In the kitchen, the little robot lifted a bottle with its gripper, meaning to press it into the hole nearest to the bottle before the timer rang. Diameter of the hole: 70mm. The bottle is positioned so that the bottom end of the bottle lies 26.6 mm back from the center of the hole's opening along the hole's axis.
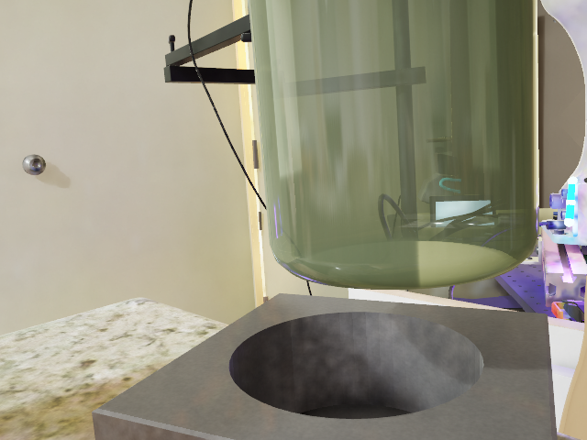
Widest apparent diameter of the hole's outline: 253 px
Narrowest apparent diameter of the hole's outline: 107 px
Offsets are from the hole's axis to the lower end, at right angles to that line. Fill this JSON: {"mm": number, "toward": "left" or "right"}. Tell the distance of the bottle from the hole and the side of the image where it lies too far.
{"mm": 13.6, "toward": "right"}
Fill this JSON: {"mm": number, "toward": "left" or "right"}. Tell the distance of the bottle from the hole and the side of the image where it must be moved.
{"mm": 13.6, "toward": "left"}
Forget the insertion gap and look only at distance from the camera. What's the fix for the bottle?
Move it away from the camera.
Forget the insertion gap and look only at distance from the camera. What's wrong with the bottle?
Too close to the camera.
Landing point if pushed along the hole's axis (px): [401, 354]
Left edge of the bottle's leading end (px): [286, 265]
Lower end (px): [398, 261]
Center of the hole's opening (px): [352, 352]
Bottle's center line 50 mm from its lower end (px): [388, 71]
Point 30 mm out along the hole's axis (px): [347, 249]
